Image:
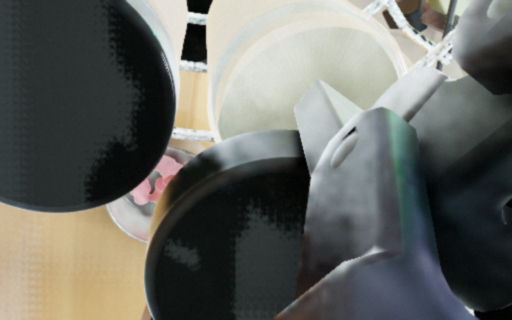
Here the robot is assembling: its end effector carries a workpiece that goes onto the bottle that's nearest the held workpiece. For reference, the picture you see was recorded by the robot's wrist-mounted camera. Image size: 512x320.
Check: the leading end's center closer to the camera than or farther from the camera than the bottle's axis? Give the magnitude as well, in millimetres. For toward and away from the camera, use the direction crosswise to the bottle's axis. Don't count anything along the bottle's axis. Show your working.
Leading end at [272, 241], bottle at [312, 110]
Gap along the axis ≈ 20.7 mm
Pushed straight on, it lands at [261, 187]
Its miss has a component of 56.7 px farther from the camera
Scale that way ≈ 4.19 px/mm
Offset = 56.7 / 4.19 = 13.5 mm
Answer: Farther, 13.5 mm
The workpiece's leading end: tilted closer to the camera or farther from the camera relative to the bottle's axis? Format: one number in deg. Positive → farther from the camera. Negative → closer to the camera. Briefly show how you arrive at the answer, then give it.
If it were straight, the workpiece would be seen about 35° from end-on
It's seen about 35° from end-on
Its rear end leans 35 - 35 = 0°
Answer: 0
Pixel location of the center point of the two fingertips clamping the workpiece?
[269, 221]
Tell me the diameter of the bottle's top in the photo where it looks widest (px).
183 px
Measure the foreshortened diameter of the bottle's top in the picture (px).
164 px
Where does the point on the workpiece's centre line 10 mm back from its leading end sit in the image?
[279, 274]
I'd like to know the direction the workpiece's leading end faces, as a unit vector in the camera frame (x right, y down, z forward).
[-0.09, -0.42, 0.90]
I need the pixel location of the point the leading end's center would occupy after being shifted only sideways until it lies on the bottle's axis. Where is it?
[334, 152]
